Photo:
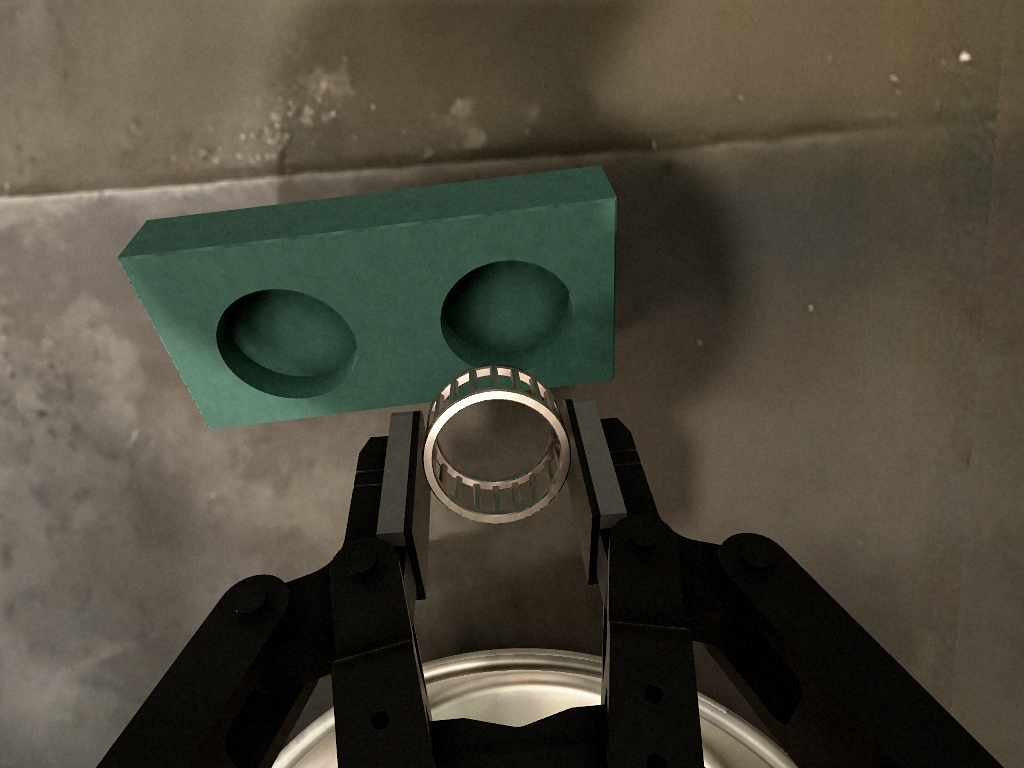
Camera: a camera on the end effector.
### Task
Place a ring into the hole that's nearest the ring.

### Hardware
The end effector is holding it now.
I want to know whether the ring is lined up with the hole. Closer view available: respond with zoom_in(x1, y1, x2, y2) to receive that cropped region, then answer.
zoom_in(290, 110, 720, 540)
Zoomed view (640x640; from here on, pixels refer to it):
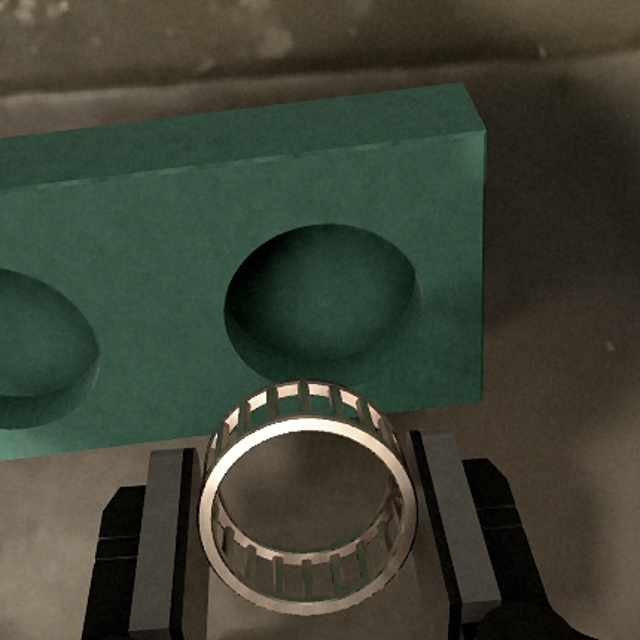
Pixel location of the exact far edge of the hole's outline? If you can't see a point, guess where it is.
(332, 390)
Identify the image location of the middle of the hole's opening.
(324, 313)
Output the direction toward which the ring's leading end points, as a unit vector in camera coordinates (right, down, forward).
[-0.06, -0.34, 0.94]
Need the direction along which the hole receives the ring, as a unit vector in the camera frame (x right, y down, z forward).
[-0.08, -0.63, 0.77]
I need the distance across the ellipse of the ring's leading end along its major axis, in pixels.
199 px
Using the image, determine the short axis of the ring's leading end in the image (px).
182 px
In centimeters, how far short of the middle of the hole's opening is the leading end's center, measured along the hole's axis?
3.60 cm
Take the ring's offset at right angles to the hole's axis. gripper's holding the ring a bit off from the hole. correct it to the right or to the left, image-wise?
to the right
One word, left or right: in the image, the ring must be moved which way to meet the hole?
right
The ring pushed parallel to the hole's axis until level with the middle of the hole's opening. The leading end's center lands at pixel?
(292, 346)
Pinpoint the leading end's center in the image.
(304, 471)
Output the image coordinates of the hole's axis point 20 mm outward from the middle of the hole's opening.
(333, 376)
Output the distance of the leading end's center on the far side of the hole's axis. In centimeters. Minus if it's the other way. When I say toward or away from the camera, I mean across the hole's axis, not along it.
+0.69
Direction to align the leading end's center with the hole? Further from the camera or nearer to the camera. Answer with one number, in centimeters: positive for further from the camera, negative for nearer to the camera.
-0.69
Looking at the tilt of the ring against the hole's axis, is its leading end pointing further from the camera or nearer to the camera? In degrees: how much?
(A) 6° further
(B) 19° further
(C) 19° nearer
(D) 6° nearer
B
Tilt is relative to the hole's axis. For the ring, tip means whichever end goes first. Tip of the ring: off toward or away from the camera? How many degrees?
Away, 19°
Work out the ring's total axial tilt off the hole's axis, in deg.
19°
